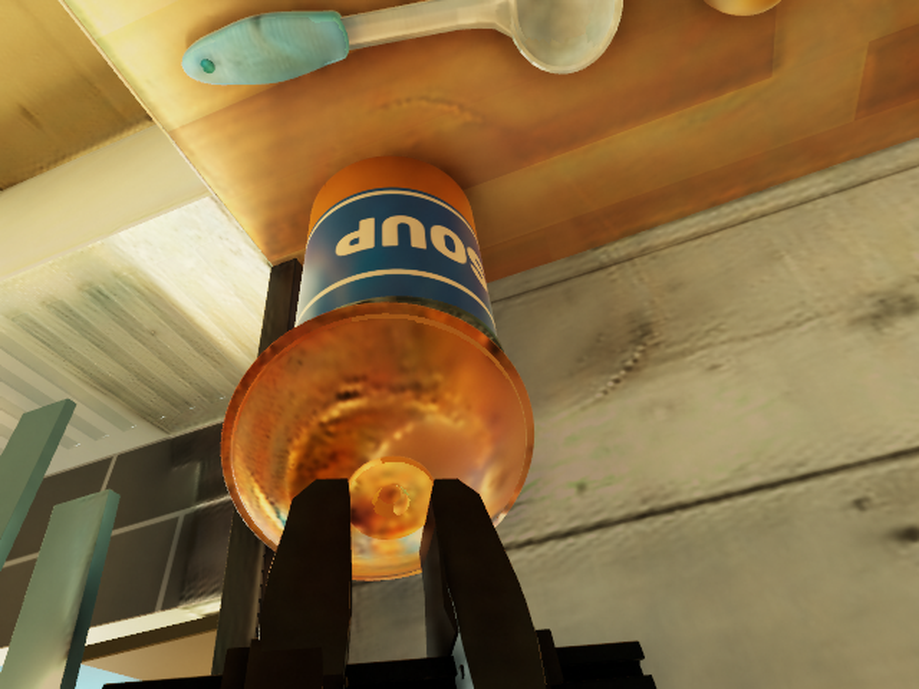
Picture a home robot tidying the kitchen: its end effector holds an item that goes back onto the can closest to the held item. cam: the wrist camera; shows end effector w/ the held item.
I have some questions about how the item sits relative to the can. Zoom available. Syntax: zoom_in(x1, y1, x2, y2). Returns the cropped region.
zoom_in(130, 170, 600, 640)
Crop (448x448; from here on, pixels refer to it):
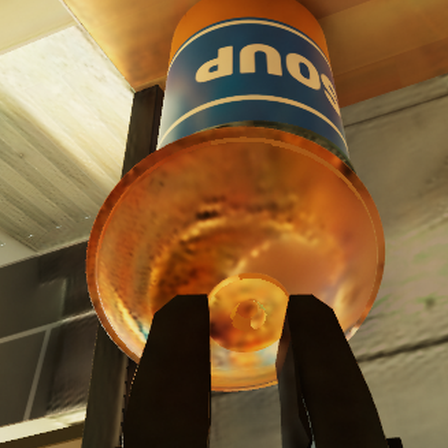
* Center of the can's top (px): [255, 203]
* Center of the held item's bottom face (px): [243, 268]
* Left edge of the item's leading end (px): [87, 279]
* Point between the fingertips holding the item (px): [246, 319]
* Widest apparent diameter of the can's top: 214 px
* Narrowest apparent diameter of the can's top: 136 px
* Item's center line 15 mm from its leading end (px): [246, 296]
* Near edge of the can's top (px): [254, 124]
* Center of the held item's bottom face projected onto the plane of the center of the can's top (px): [242, 201]
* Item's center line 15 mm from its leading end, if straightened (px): [243, 316]
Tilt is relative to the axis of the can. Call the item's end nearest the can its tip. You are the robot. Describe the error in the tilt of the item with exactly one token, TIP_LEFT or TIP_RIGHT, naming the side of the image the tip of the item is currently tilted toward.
TIP_LEFT
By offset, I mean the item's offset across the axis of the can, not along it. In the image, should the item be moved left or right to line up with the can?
Right
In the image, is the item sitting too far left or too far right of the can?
Left
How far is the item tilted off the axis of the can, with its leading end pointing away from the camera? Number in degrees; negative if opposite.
28.1
